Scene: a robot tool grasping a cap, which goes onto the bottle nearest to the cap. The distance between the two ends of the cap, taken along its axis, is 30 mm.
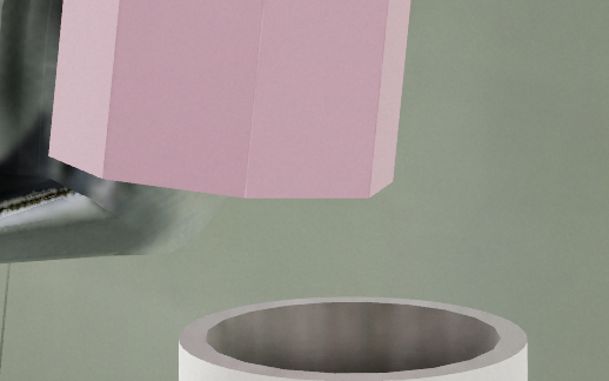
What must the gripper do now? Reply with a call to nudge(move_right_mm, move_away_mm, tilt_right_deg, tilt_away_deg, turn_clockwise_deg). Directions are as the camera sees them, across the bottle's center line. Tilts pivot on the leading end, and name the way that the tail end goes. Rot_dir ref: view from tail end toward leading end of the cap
nudge(-8.5, -20.2, -6, 0, 0)
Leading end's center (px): (352, 334)
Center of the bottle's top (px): (225, 170)
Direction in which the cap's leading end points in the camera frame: [0.00, -1.00, -0.01]
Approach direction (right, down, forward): [0.09, -1.00, -0.01]
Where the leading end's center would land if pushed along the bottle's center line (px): (370, 143)
